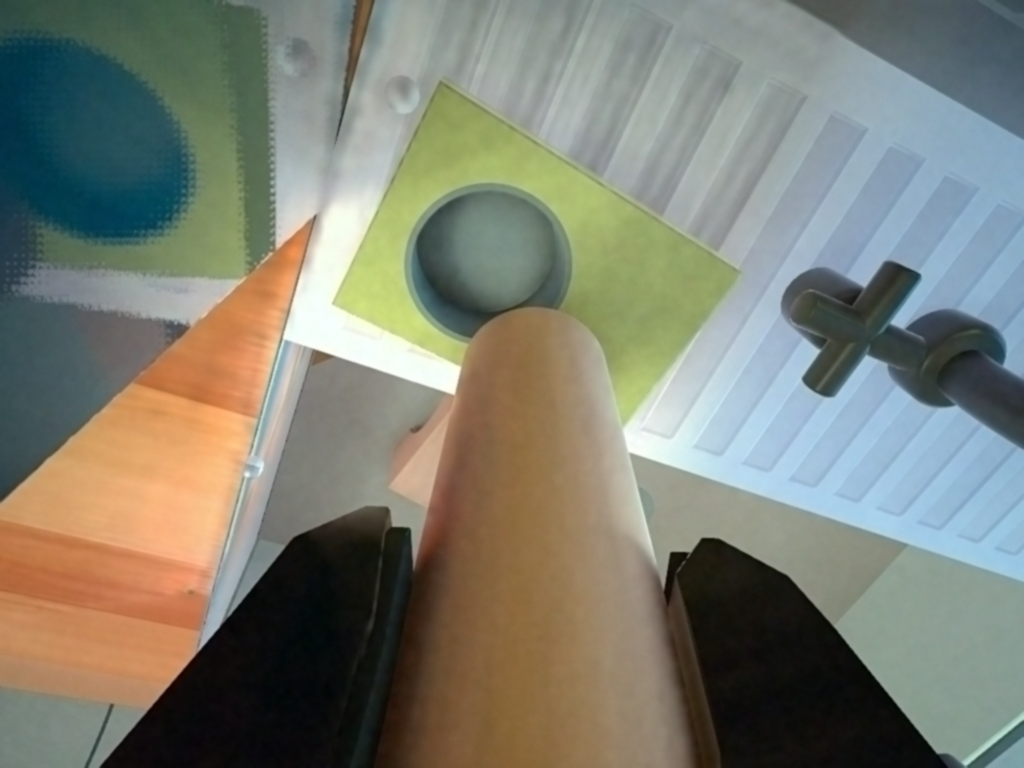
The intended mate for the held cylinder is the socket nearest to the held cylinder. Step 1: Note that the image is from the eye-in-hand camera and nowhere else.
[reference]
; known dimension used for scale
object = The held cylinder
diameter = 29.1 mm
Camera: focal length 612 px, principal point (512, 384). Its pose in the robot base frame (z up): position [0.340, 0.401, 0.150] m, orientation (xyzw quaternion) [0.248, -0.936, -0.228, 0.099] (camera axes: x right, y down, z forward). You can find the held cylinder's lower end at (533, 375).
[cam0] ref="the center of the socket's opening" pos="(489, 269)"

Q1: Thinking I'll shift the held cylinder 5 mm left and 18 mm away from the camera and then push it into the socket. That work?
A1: Not yet. That move goes the wrong way. Swing the held cylinder's back end 6° right, pivoting on its leading end. Shift the held cylinder 5 mm left and 18 mm toward the camera. Then slide it straight in.

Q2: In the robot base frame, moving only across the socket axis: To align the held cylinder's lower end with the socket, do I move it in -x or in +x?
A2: +x

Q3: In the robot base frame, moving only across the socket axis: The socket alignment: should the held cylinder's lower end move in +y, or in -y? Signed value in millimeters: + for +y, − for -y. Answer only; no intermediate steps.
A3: -10

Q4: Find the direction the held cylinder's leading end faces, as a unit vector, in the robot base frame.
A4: [-0.10, -0.04, -0.99]

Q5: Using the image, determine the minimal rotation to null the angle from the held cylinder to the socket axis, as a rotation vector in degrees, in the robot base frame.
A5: [2, -5, 0]

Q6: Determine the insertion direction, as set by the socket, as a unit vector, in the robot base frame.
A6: [0.00, 0.00, -1.00]

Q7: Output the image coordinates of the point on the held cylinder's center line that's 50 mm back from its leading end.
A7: (535, 548)

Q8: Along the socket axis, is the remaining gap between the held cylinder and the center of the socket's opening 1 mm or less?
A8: No

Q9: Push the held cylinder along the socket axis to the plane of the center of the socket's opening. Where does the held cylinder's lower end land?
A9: (525, 340)

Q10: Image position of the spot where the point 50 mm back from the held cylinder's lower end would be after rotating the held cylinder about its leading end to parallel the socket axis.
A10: (573, 553)
